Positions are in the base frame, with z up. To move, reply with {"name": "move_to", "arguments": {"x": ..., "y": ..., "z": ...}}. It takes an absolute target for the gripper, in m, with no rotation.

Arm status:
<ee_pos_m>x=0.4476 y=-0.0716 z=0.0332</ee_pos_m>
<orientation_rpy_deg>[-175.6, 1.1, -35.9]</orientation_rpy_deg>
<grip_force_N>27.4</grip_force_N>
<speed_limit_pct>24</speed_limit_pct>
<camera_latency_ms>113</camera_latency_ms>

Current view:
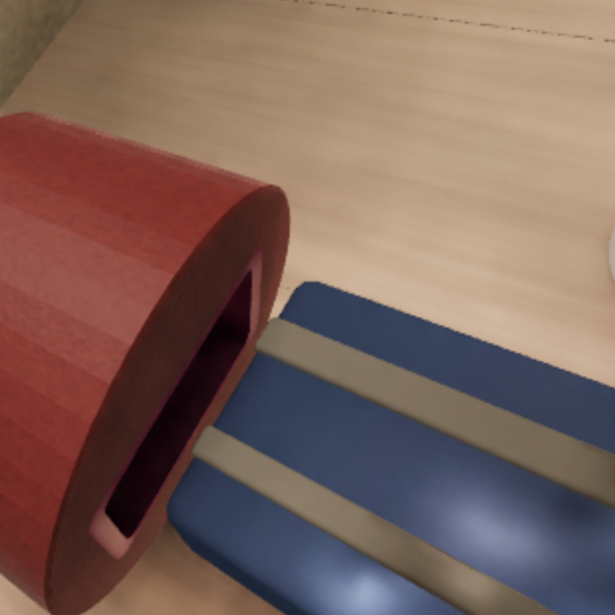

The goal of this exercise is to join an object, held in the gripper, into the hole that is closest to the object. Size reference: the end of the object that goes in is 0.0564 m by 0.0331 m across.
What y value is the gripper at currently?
-0.0716
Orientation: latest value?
[-175.6, 1.1, -35.9]
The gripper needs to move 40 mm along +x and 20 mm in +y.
{"name": "move_to", "arguments": {"x": 0.4876, "y": -0.0516, "z": 0.0332}}
